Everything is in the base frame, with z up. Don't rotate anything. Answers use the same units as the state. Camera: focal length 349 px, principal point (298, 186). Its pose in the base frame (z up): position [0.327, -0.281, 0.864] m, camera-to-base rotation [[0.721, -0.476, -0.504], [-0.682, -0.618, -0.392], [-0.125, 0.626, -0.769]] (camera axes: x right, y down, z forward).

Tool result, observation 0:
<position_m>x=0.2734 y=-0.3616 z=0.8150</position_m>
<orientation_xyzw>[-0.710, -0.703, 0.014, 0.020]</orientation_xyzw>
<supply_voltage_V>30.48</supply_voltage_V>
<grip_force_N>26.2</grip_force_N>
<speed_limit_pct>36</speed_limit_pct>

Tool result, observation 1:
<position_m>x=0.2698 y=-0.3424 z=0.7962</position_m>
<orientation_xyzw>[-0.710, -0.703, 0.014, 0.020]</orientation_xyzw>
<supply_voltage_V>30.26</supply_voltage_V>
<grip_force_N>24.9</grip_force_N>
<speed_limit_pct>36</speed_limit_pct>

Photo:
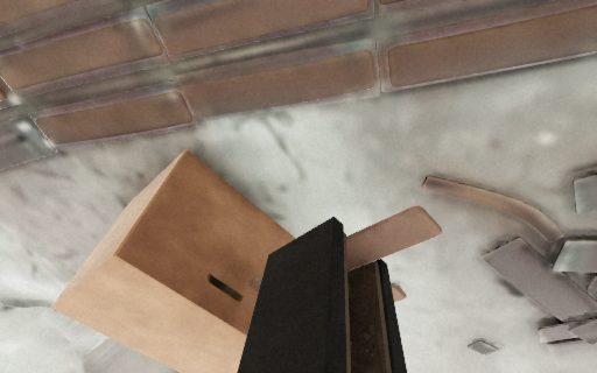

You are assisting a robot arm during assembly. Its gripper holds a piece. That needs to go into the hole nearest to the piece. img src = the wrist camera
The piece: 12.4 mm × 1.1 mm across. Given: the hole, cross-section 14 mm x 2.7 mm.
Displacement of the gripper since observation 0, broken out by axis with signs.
x=-0.0036 y=0.0192 z=-0.0188

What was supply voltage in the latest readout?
30.26 V

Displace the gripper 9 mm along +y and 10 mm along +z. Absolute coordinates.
x=0.2698 y=-0.3334 z=0.8062
